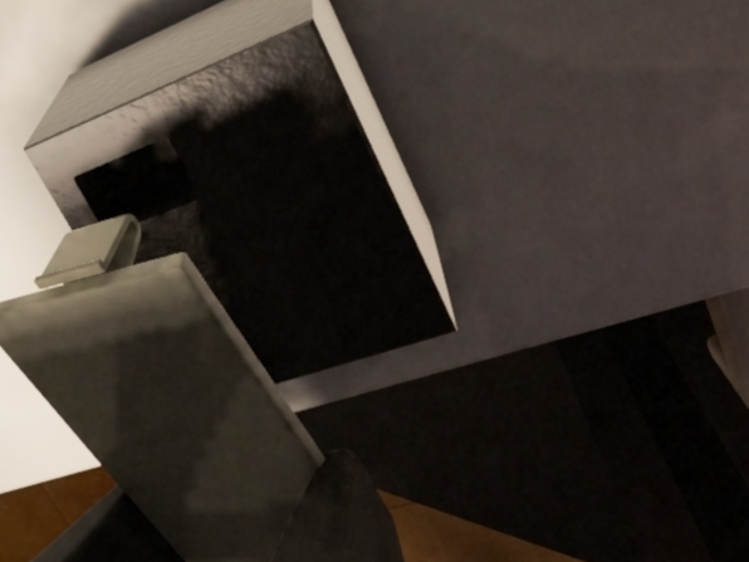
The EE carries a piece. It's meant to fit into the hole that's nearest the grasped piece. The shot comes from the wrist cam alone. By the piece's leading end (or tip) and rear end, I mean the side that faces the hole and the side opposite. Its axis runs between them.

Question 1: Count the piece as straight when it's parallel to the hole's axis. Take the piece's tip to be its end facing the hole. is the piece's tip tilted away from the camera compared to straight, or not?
no
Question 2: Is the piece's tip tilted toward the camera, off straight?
Yes.
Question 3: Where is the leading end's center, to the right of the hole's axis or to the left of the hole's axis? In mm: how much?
Left, 2 mm
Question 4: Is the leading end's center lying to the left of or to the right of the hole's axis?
Left
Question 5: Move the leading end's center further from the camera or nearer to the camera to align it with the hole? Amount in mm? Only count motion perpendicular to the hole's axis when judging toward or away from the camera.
0 mm
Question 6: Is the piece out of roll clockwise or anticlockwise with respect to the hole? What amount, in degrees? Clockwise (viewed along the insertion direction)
0 deg
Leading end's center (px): (104, 227)
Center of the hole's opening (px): (135, 187)
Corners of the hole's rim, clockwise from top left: (71, 177), (167, 136), (200, 198), (105, 235)
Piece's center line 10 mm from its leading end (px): (83, 284)
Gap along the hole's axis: 13 mm
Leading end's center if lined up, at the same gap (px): (119, 236)
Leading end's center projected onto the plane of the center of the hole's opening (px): (122, 180)
